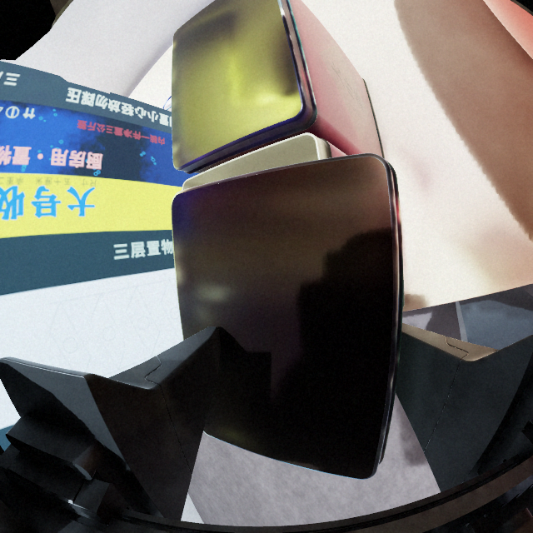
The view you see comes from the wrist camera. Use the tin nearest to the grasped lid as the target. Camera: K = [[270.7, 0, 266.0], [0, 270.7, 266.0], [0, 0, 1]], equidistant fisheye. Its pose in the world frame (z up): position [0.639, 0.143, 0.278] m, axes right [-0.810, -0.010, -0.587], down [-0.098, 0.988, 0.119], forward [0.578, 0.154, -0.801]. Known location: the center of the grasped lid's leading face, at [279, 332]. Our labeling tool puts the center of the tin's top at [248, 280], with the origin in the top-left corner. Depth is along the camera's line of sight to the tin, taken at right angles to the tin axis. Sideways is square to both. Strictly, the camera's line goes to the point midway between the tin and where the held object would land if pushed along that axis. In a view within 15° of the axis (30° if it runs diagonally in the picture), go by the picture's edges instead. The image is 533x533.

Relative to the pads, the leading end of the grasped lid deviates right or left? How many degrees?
Right, 29.0°

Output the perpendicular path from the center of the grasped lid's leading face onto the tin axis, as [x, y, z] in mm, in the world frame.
[27.1, -15.7, 0.0]

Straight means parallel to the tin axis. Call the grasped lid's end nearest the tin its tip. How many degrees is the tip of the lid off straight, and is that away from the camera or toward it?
6.8°, away from the camera

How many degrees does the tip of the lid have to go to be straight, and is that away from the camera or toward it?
6.8°, toward the camera

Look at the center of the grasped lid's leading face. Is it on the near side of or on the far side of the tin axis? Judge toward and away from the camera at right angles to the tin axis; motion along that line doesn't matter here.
Near side

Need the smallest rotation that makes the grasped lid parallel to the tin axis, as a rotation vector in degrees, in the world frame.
[-1, 7, 0]

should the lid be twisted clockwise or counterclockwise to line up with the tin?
counterclockwise

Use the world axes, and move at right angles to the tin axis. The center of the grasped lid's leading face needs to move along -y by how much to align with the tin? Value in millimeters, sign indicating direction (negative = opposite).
15.7

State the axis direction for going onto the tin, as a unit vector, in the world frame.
[0.00, 0.00, -1.00]

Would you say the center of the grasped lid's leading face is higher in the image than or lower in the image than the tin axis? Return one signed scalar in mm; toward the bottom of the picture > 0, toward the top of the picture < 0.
26.3

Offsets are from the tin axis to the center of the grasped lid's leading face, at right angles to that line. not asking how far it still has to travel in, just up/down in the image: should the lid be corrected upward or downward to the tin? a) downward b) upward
b

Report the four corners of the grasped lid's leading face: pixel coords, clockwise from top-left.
[184, 192], [394, 154], [381, 468], [210, 424]

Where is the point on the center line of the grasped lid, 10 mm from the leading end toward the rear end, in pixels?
[267, 341]

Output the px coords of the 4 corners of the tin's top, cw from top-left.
[180, 181], [316, 128], [342, 410], [207, 375]

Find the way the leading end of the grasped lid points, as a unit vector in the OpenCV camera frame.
[0.48, -0.10, 0.87]

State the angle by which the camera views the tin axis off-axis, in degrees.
41.2°

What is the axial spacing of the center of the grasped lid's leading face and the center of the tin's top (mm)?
13.1 mm

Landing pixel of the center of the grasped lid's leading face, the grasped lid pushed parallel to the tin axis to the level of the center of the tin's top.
[296, 323]

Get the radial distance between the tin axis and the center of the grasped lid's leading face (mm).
31.3 mm
